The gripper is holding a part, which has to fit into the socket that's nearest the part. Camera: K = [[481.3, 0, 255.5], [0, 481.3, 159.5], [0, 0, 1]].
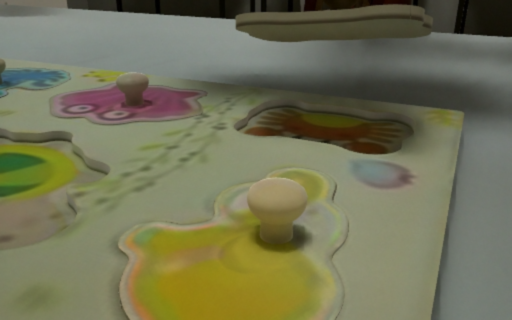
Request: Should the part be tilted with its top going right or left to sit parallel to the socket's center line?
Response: Right
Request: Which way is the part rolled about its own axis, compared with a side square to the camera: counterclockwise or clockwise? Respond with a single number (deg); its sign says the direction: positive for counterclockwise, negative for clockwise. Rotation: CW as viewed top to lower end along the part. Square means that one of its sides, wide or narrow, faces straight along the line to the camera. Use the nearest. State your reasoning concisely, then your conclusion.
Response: Across its lower end, its midline runs from (249, 35) to (431, 28)
Square to the camera, that would run from (243, 32) to (429, 31)
So it's rolled about 14° clockwise
So: -14
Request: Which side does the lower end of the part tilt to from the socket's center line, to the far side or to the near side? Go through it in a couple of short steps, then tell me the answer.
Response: If it were straight, the part would be seen about 82° from end-on
It's seen about 98° from end-on
Its top leans 98 - 82 = 16° to the far side, so its lower end points to the near side
So: Near side
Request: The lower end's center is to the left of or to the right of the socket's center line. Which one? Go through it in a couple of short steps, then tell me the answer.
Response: Lower end at (333, 32), socket at (324, 122)
Gap along the axis ≈ 31.0 mm
Pushed straight in, it lands at (327, 122)
Its miss has a component of 3.0 px right
Scale that way ≈ 2.88 px/mm
Offset = 3.0 / 2.88 = 1.0 mm
So: Right
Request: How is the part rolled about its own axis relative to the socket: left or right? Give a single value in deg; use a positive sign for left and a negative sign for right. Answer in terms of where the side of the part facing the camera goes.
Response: -3
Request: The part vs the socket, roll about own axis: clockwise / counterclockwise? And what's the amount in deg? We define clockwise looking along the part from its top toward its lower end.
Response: Counterclockwise, 3°
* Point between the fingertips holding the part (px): (341, 7)
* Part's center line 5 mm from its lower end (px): (334, 16)
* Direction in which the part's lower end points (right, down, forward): [-0.01, 0.99, 0.13]
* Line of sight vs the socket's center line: 71°
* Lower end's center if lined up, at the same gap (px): (330, 32)
